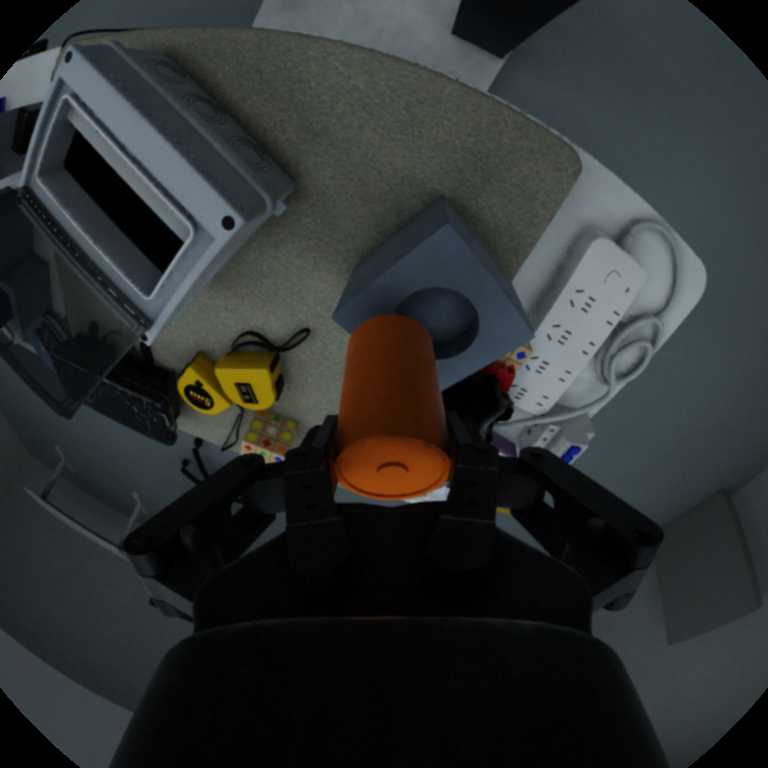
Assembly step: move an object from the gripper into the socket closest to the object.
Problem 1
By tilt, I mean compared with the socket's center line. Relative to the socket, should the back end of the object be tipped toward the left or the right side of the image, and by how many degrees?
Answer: Toward the left side, 6 degrees
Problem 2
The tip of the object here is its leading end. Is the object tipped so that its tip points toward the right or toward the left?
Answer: Its tip points toward the left.
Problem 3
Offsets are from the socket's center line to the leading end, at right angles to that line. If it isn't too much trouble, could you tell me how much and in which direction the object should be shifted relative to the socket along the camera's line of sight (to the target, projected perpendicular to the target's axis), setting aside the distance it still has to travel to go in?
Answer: 5.1 mm toward the camera
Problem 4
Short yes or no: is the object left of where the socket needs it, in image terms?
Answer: Yes
